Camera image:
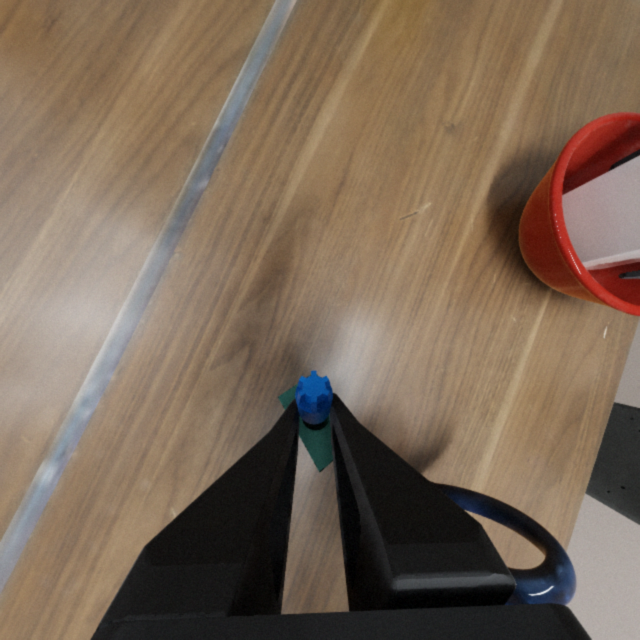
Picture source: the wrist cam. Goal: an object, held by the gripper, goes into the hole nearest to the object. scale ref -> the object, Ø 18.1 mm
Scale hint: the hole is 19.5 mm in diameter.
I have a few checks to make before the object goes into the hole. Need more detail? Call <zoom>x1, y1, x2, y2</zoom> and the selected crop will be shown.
<zoom>260, 350, 360, 450</zoom>
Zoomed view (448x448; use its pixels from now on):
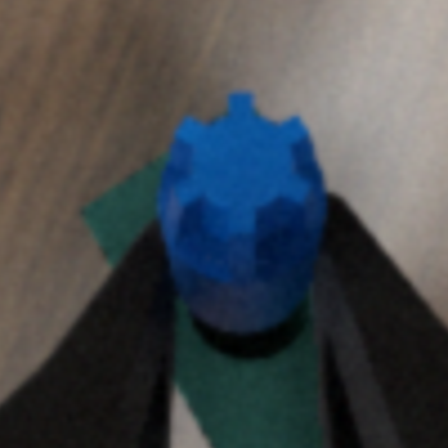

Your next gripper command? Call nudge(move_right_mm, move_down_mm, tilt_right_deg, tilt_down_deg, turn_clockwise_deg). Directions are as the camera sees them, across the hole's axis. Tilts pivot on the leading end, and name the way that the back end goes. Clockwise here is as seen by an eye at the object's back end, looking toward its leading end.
nudge(0.6, -0.5, 0, 8, 0)
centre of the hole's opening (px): (249, 285)
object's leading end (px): (243, 255)
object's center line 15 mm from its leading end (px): (242, 210)
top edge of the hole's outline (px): (250, 216)
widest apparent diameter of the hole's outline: 144 px
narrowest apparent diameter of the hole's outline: 131 px
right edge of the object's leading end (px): (314, 256)
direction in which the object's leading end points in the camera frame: [-0.02, 0.67, 0.74]

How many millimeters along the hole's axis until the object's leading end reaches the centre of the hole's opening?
Hard to tell when looking along the axis: about 19 to 34 mm. A look from the side would help.
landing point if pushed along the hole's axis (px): (245, 289)
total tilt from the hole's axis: 7.8 degrees
